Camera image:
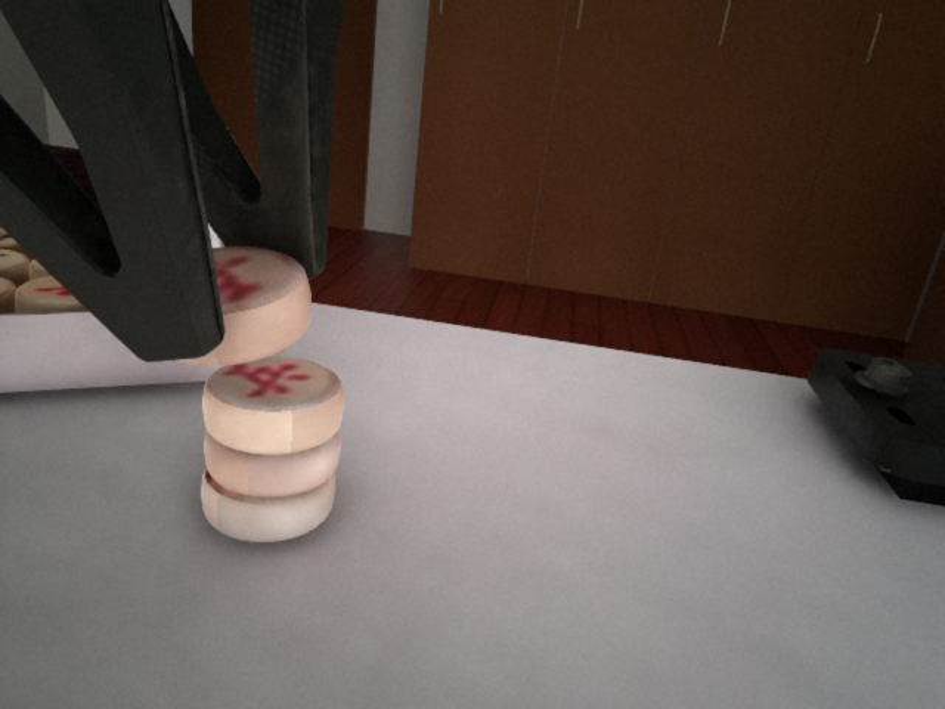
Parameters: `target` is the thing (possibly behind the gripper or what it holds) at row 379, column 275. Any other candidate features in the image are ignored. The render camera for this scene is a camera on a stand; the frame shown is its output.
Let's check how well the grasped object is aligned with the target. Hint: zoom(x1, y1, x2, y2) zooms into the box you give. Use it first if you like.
zoom(30, 190, 420, 580)
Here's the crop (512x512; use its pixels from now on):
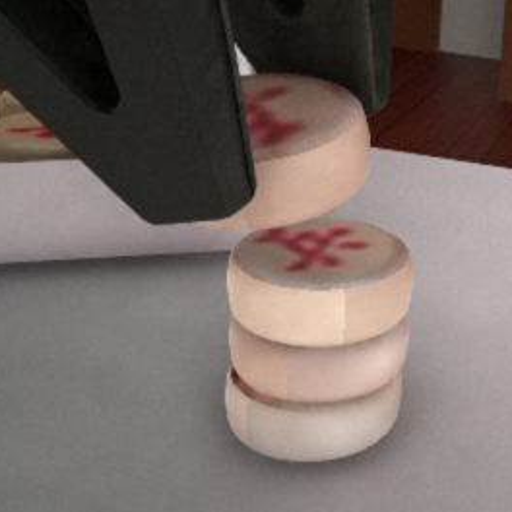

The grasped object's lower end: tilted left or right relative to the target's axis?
Right

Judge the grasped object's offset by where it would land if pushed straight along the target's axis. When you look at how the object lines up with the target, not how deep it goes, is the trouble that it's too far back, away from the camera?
No

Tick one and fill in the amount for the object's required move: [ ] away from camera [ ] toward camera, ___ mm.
Away from camera, 12.4 mm

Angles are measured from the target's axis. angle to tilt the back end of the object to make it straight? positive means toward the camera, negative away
-8°

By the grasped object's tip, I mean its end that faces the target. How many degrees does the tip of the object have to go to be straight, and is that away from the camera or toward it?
8°, toward the camera

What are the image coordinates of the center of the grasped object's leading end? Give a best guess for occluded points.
[267, 181]

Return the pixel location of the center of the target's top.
[322, 247]

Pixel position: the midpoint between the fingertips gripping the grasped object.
[283, 159]

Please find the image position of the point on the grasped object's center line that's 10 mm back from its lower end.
[255, 110]

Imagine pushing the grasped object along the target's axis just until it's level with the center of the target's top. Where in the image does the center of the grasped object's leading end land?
[268, 286]

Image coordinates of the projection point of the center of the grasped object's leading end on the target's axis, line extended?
[323, 150]

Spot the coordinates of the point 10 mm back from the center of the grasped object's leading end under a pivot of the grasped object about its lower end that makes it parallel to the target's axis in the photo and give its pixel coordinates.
[266, 106]

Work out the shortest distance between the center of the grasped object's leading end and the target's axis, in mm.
14.4 mm
